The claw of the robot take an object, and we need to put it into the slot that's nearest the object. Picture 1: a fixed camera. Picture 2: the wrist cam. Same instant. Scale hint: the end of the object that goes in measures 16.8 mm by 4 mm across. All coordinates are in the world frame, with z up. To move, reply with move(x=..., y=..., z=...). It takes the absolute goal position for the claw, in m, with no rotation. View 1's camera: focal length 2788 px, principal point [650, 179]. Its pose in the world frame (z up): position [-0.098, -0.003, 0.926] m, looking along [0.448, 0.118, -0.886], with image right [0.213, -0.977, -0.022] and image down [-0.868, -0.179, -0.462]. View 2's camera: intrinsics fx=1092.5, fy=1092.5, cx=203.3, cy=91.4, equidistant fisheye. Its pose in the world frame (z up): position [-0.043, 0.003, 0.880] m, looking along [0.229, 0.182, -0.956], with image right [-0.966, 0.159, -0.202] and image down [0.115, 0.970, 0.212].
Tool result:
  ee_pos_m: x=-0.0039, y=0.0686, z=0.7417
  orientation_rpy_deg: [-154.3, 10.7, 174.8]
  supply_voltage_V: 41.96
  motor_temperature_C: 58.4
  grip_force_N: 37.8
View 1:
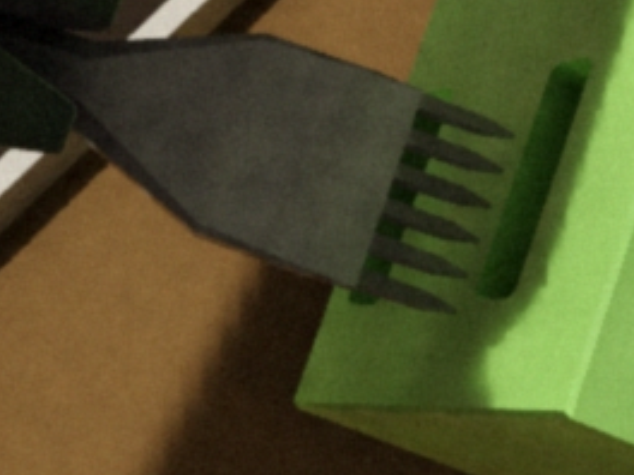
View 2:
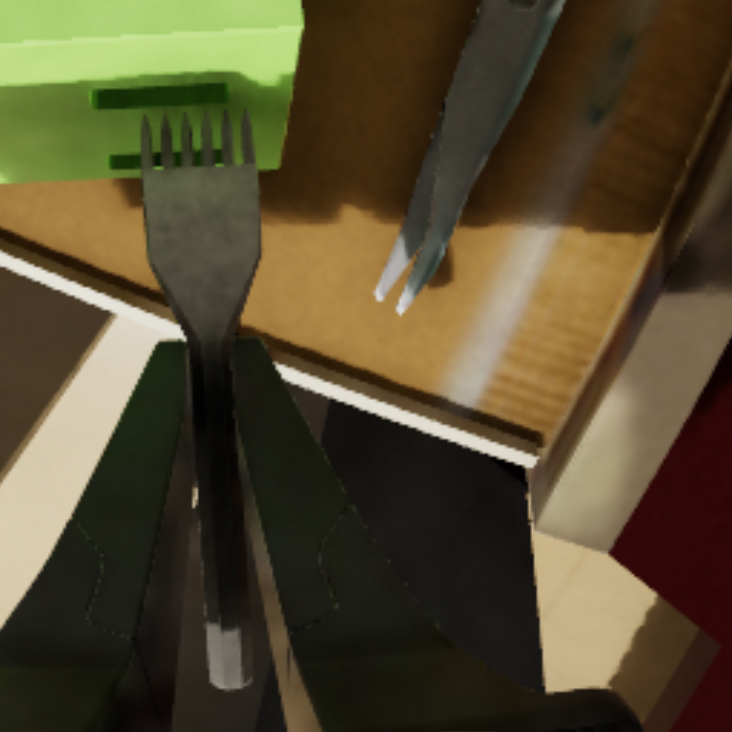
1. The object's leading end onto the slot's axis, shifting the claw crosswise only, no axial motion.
move(x=0.0011, y=0.0684, z=0.7424)
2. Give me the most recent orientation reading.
[-154.3, 10.7, 174.8]
